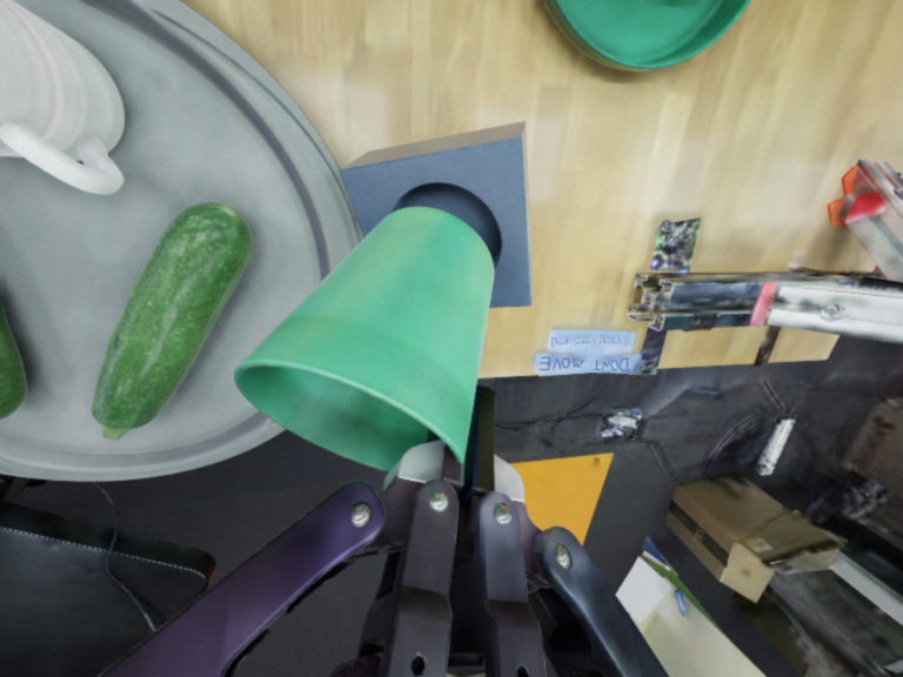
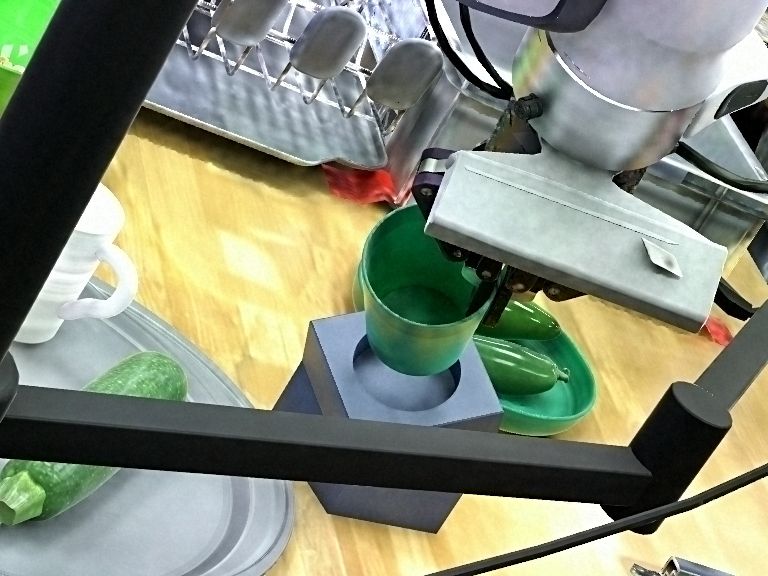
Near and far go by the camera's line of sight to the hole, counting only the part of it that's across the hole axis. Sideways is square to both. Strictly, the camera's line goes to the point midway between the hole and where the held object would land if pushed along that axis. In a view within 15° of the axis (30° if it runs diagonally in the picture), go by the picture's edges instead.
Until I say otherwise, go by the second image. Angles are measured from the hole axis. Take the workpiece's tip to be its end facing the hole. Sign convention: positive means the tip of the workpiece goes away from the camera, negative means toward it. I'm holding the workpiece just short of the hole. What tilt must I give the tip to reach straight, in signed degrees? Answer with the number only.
-12.2
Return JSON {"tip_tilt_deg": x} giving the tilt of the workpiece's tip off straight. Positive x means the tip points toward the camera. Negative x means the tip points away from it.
{"tip_tilt_deg": -12.2}
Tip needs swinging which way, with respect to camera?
Toward the camera.
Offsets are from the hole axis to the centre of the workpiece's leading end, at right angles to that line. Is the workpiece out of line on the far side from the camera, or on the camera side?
On the far side from the camera, 5.0 mm.
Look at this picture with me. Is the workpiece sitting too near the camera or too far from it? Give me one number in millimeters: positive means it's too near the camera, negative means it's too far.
-5.0 mm
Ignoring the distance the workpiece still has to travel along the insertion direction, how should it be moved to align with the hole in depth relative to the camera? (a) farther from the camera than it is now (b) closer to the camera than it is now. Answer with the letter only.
b
